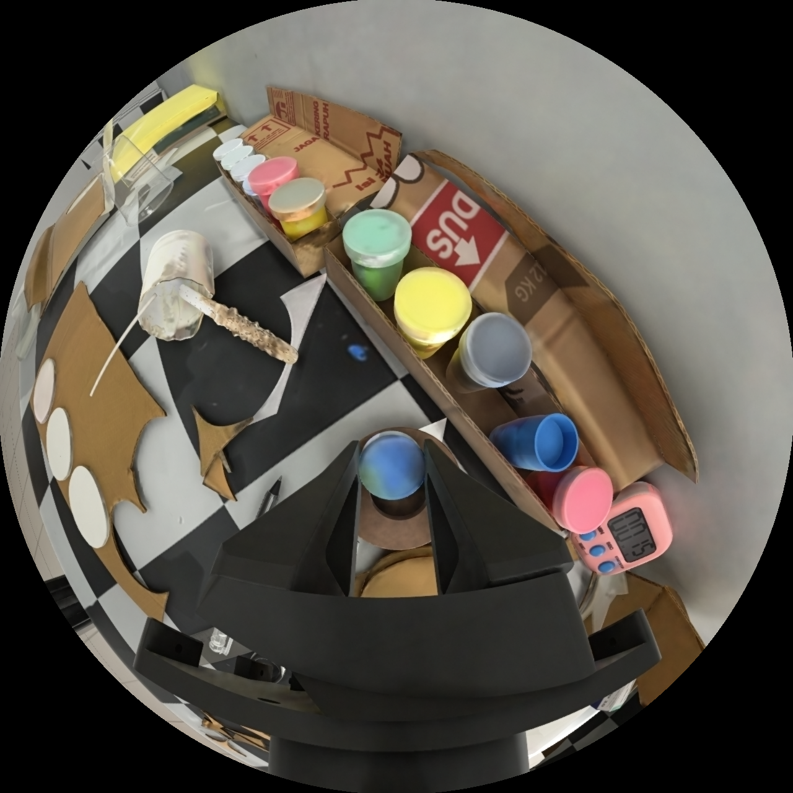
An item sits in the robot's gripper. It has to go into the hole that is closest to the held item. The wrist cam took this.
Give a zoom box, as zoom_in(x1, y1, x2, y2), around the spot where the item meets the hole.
zoom_in(290, 350, 480, 540)
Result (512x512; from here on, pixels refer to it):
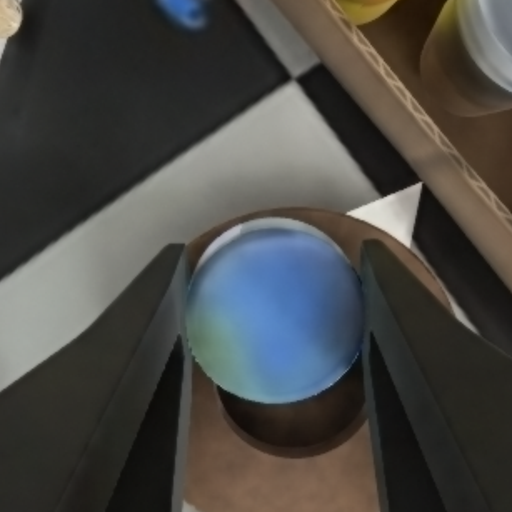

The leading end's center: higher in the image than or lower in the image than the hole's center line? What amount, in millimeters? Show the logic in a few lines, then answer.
Leading end at (273, 300), hole at (296, 380)
Gap along the axis ≈ 4.6 mm
Pushed straight in, it lands at (272, 298)
Its miss has a component of 82.1 px toward the top of the picture
Scale that way ≈ 5.58 px/mm
Offset = 82.1 / 5.58 = 14.7 mm
Answer: higher, 14.7 mm

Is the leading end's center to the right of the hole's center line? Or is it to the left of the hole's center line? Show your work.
Leading end at (273, 300), hole at (296, 380)
Gap along the axis ≈ 4.6 mm
Pushed straight in, it lands at (272, 298)
Its miss has a component of 24.4 px to the left
Scale that way ≈ 5.7 px/mm
Offset = 24.4 / 5.7 = 4.3 mm
Answer: left

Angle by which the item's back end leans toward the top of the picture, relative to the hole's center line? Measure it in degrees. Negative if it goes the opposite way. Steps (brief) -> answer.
Leading end at (273, 300)
10 mm back along its center line: (275, 316)
If it were straight, that would be at (276, 305)
The difference has a component of 10.5 px toward the bottom of the picture
At about 6.34 px/mm, that's 10.5 / 6.34 = 1.7 mm
Its back end leans asin(1.7 / 10) = 10° that way, so its leading end points toward the top of the picture
Answer: -10
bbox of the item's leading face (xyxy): [188, 217, 357, 379]
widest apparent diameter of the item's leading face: 169 px
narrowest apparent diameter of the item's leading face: 161 px
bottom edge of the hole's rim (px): (296, 458)
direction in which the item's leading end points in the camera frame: [-0.05, -0.01, 1.00]
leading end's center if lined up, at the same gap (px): (298, 385)
